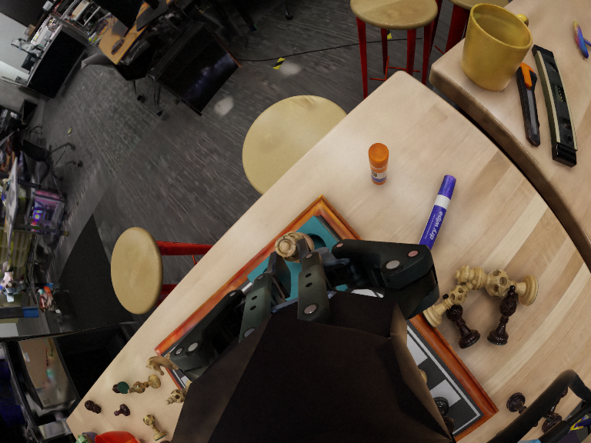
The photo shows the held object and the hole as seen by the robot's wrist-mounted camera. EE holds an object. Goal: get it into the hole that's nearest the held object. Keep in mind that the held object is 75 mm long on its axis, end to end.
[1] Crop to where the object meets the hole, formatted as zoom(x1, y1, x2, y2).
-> zoom(220, 210, 340, 330)
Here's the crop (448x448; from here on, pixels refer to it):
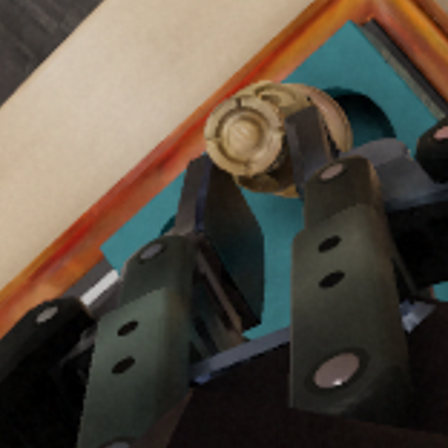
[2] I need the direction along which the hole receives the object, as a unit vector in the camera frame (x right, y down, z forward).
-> [0.31, 0.14, 0.94]
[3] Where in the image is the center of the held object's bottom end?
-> (296, 140)
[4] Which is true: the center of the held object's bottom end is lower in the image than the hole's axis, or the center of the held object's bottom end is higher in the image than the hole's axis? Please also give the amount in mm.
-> 0.3 mm higher
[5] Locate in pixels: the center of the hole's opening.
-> (337, 147)
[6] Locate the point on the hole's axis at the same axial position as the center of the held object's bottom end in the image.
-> (329, 146)
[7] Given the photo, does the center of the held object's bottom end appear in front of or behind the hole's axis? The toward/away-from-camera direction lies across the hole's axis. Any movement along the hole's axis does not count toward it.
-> Behind
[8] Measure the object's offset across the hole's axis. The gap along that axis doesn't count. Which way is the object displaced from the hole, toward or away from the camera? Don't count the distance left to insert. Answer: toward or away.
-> away
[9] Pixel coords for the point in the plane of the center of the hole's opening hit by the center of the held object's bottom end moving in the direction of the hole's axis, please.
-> (304, 141)
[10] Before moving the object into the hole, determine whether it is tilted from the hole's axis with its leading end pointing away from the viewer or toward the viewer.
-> Away
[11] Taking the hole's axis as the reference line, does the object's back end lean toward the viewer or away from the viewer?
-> Toward
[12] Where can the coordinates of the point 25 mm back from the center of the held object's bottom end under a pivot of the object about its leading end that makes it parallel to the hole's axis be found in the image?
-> (265, 136)
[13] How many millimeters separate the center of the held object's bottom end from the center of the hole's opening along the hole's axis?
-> Hard to tell when looking along the axis: about 3 to 31 mm. A look from the side would help.
